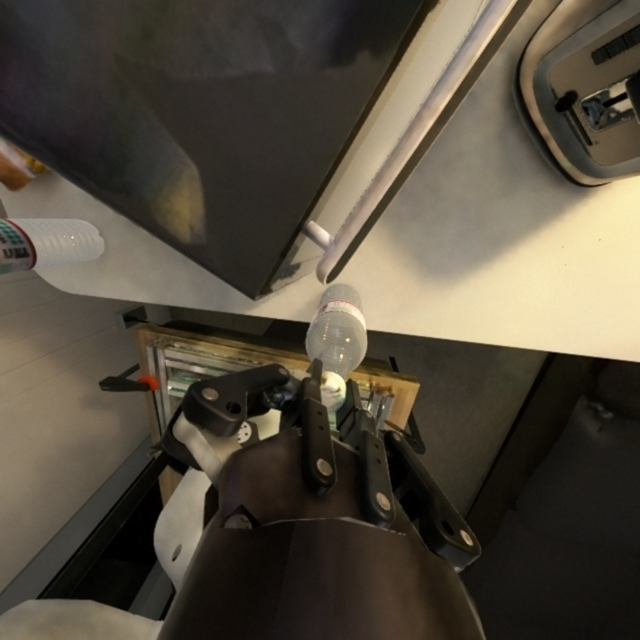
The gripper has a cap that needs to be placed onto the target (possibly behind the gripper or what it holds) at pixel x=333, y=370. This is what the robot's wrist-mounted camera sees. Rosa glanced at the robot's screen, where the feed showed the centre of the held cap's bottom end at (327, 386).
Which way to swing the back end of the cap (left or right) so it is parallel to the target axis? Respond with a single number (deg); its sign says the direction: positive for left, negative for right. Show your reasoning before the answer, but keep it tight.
Leading end at (327, 386)
10 mm back along its center line: (326, 395)
If it were straight, that would be at (326, 395)
The difference has a component of 0.2 px left
At about 1.41 px/mm, that's 0.2 / 1.41 = 0.1 mm
Its back end leans asin(0.1 / 10) = 1° that way, so its leading end points right
Answer: -1

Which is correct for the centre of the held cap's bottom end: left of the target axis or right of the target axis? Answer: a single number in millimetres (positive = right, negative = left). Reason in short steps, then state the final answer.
Leading end at (327, 386), target at (333, 370)
Gap along the axis ≈ 26.0 mm
Pushed straight on, it lands at (330, 367)
Its miss has a component of 3.3 px left
Scale that way ≈ 1.18 px/mm
Offset = 3.3 / 1.18 = 2.8 mm
Answer: -2.8

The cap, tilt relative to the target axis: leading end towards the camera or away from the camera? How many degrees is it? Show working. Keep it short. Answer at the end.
If it were straight, the cap would be seen about 38° from end-on
It's seen about 37° from end-on
Its back end leans 38 - 37 = 1° towards the camera, so its leading end points away from the camera
Answer: Away, 1 degree

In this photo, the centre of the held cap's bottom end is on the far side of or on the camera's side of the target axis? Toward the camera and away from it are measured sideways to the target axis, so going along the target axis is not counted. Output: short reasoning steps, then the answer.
Leading end at (327, 386), target at (333, 370)
Gap along the axis ≈ 26.0 mm
Pushed straight on, it lands at (330, 367)
Its miss has a component of 2.1 px towards the camera
Scale that way ≈ 1.0 px/mm
Offset = 2.1 / 1.0 = 2.1 mm
Answer: Camera's side

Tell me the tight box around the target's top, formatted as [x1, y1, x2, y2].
[319, 357, 347, 381]

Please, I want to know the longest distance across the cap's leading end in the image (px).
36 px

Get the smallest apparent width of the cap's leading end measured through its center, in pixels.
30 px
